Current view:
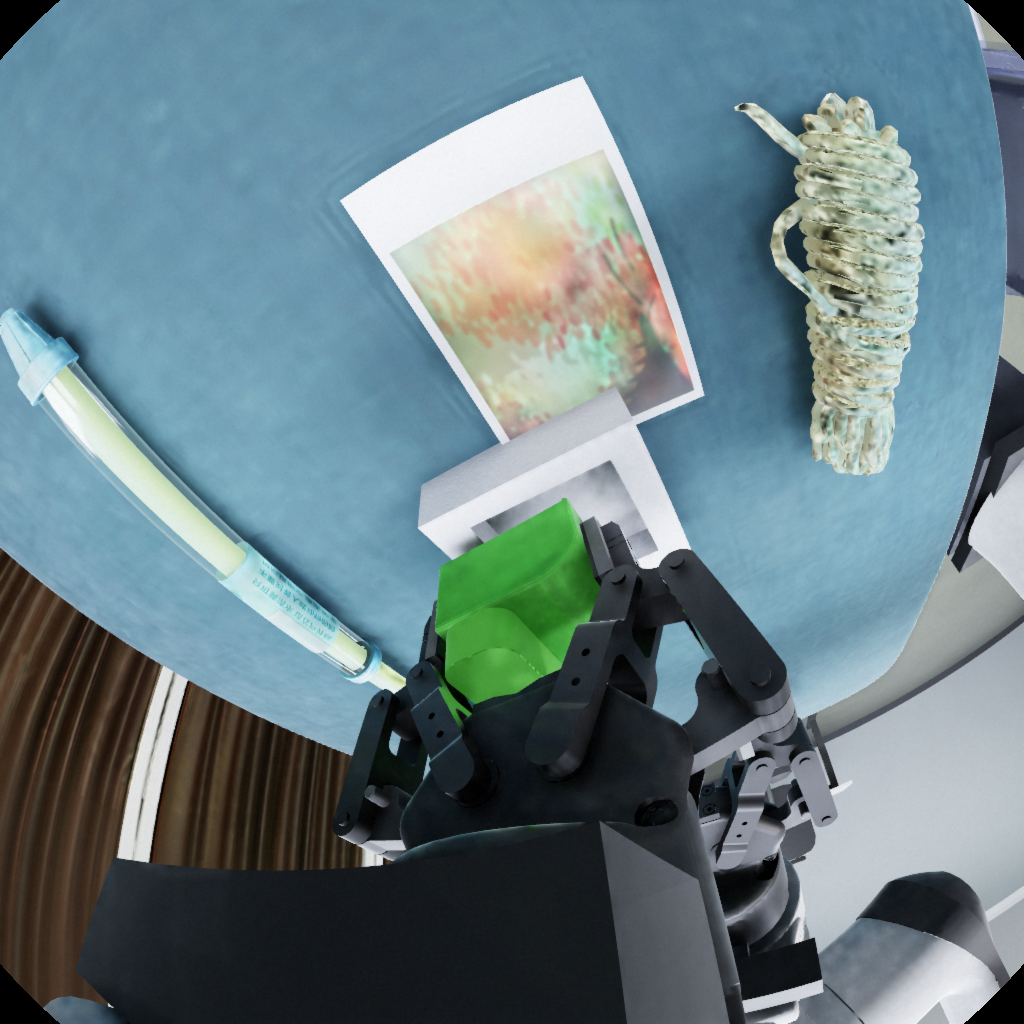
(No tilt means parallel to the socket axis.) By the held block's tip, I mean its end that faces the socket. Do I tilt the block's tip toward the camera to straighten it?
Yes.
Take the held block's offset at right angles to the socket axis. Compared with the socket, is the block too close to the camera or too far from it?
Too far
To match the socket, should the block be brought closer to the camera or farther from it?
Closer
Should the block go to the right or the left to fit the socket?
It should go to the right.
